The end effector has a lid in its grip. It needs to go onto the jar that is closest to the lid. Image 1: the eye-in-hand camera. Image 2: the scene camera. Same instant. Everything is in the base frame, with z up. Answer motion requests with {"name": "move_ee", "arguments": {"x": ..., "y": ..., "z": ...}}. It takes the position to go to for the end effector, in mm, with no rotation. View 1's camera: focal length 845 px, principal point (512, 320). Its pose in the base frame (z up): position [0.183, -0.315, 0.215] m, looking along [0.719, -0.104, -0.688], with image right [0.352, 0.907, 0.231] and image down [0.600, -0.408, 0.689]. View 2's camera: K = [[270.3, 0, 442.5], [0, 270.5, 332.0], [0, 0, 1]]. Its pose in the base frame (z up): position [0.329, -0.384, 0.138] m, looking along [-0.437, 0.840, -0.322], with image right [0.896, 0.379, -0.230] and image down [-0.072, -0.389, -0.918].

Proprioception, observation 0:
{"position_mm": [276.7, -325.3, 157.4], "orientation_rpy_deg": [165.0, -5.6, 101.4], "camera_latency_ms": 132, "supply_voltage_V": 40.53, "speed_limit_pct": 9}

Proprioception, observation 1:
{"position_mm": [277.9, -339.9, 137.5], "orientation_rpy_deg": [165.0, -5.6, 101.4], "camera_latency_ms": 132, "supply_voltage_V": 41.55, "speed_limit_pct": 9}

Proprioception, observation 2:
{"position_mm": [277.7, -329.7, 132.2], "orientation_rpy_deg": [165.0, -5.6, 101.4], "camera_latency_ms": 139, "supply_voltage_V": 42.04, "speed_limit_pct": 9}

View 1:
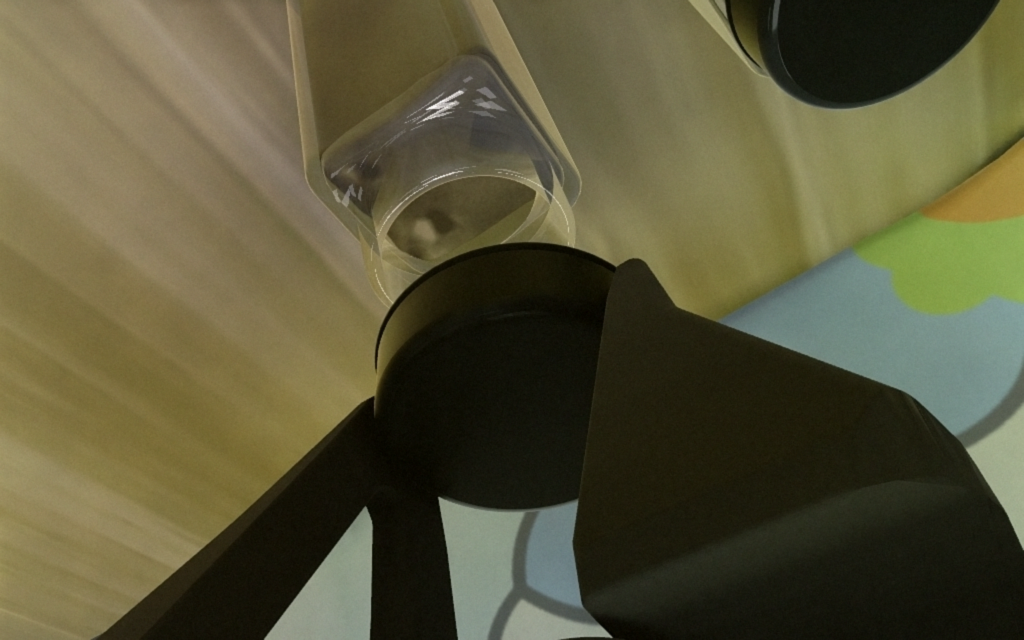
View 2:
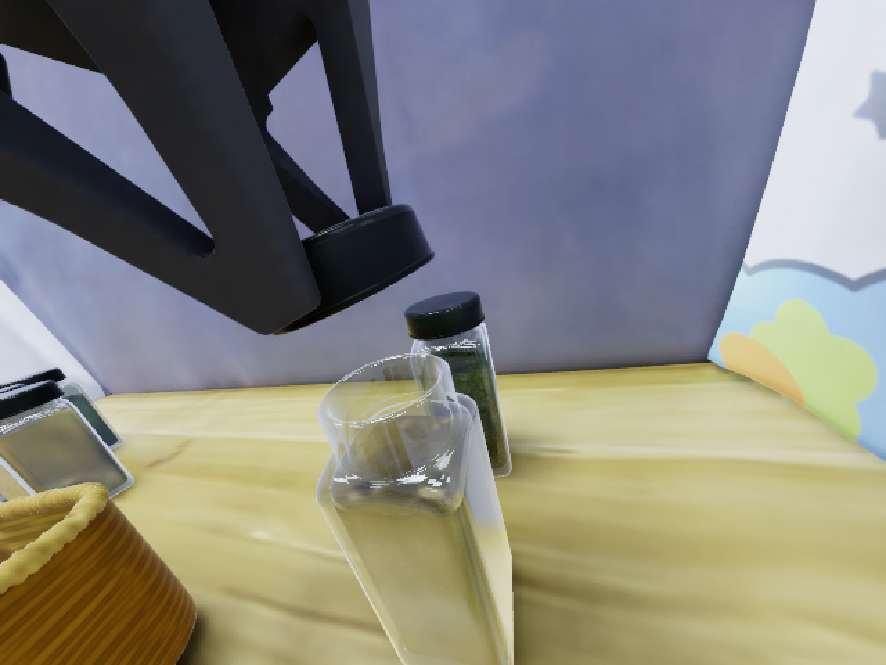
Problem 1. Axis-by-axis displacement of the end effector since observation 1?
[-0.2, 10.2, -5.3]
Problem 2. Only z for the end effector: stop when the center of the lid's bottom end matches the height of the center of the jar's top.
{"name": "move_ee", "arguments": {"x": 277.7, "y": -329.7, "z": 106.2}}
